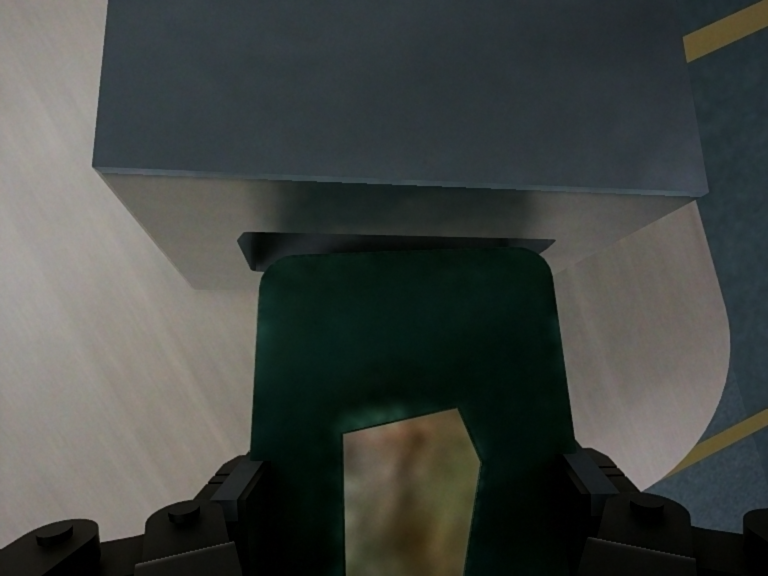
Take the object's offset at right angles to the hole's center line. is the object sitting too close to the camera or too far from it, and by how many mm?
too far from the camera, 3.6 mm
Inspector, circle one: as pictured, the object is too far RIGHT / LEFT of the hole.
Right
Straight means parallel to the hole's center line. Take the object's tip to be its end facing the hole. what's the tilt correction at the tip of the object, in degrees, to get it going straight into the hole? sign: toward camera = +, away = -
+7.9°
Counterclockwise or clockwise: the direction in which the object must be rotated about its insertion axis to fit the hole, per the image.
clockwise
